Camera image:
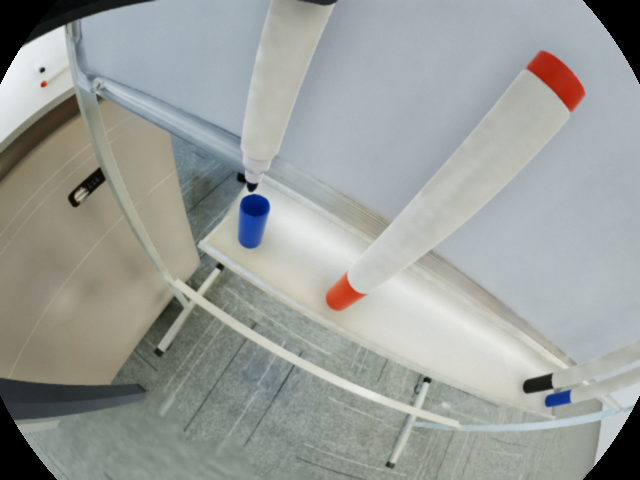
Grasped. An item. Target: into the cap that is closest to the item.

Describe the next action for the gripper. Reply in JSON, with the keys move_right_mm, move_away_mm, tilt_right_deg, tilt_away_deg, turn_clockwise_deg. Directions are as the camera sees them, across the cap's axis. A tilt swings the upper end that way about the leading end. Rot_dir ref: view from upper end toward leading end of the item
{"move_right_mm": 2.0, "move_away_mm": -4.4, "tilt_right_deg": -2, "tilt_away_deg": 3, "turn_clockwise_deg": 0}
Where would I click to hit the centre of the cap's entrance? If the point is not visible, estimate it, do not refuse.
(254, 205)
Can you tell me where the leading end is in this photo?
(250, 191)
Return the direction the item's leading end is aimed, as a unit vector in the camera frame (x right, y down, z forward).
[-0.34, 0.45, 0.83]
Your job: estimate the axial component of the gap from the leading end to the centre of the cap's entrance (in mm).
2.0 mm
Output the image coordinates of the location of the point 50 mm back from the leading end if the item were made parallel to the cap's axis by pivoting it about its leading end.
(278, 43)
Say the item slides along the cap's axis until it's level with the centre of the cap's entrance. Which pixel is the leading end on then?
(250, 194)
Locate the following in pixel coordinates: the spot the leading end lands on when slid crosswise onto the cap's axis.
(255, 201)
